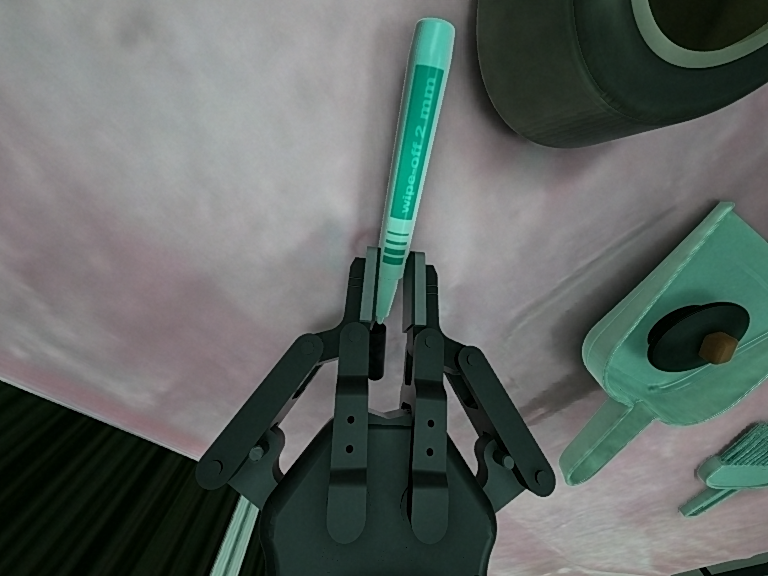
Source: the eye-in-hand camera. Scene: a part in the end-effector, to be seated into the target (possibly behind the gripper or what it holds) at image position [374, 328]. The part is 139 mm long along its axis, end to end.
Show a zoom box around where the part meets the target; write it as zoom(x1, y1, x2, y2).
zoom(350, 270, 450, 370)
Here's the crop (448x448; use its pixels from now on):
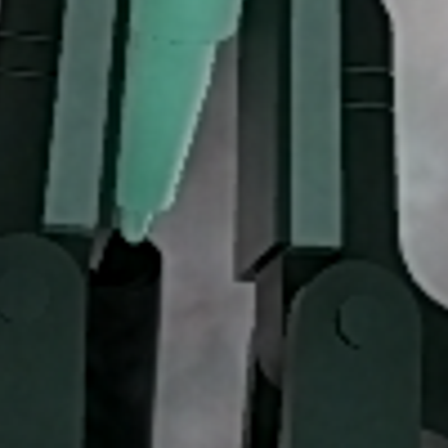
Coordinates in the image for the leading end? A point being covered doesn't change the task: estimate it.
[132, 238]
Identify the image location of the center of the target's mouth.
[108, 260]
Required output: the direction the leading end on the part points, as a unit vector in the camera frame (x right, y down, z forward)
[-0.16, 0.85, 0.51]
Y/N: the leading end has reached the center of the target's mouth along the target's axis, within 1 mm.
No
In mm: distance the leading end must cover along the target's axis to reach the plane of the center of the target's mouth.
6.6 mm
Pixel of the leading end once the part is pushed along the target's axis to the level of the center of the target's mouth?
[132, 275]
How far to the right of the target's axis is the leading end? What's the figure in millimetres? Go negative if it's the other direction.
3.4
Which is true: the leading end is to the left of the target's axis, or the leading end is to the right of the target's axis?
Right
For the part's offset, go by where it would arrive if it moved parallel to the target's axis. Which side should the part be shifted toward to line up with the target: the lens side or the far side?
the far side
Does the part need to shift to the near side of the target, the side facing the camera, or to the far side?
far
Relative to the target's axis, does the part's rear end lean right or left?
Right
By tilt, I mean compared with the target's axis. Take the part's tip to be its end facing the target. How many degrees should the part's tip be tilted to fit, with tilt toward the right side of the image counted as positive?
9°
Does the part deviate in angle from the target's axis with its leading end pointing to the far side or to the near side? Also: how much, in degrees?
Far side, 3°
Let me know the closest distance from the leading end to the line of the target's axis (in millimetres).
4.9 mm
